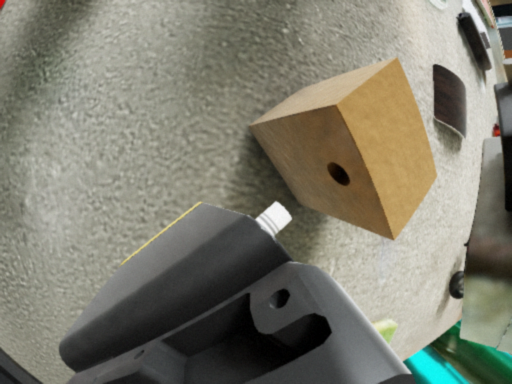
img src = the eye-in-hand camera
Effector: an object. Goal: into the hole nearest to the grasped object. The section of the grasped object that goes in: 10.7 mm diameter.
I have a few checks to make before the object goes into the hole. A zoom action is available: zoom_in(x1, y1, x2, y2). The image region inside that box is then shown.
zoom_in(260, 130, 370, 240)
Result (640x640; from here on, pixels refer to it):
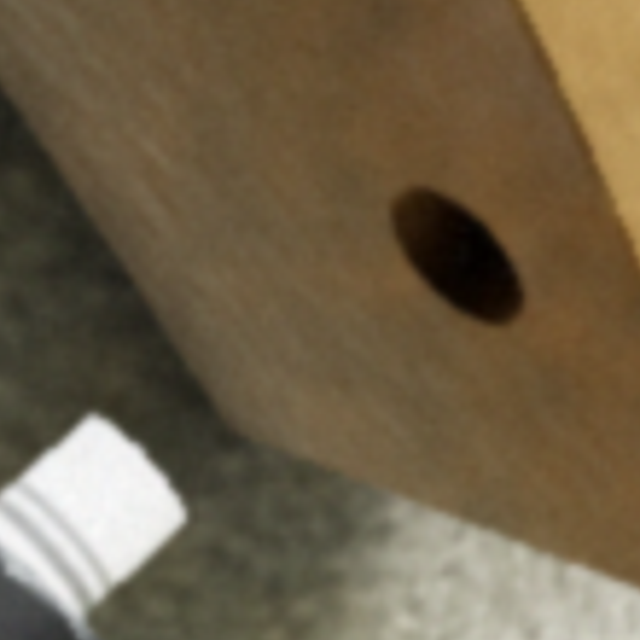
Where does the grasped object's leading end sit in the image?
(135, 471)
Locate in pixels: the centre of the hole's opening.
(455, 257)
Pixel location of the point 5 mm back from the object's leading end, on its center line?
(87, 514)
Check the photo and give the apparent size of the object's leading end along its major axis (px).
141 px
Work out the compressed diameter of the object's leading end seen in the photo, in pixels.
32 px
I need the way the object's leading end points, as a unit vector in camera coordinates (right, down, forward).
[0.75, -0.63, 0.19]
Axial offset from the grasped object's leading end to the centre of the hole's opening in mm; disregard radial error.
29.5 mm
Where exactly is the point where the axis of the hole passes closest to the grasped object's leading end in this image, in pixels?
(192, 509)
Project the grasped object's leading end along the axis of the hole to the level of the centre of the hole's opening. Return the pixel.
(391, 233)
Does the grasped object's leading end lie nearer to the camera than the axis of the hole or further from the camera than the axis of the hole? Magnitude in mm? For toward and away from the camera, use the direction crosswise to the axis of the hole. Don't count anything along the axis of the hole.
Further, 5.3 mm
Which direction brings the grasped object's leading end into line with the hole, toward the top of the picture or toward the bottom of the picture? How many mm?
Down, 4.9 mm
